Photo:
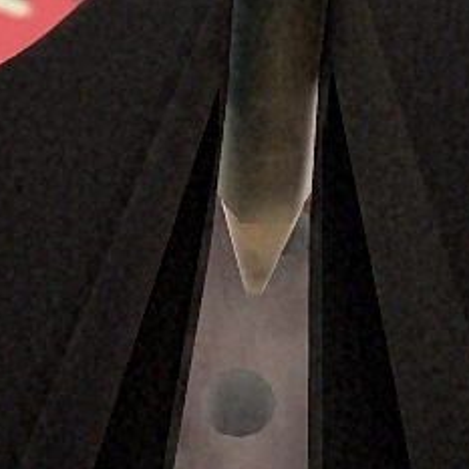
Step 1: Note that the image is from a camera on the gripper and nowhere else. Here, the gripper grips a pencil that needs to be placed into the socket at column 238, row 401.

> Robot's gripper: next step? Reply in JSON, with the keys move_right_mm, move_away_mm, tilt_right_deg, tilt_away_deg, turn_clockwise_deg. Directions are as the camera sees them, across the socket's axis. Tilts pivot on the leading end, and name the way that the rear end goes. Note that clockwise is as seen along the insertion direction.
{"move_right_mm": -0.6, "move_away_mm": -8.7, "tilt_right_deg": 0, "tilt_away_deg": -2, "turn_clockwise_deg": 0}
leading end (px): (251, 313)
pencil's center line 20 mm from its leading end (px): (266, 156)
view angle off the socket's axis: 32.1°
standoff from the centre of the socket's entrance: 0.4 mm
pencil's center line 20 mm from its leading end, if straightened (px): (264, 162)
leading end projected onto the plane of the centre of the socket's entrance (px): (251, 315)
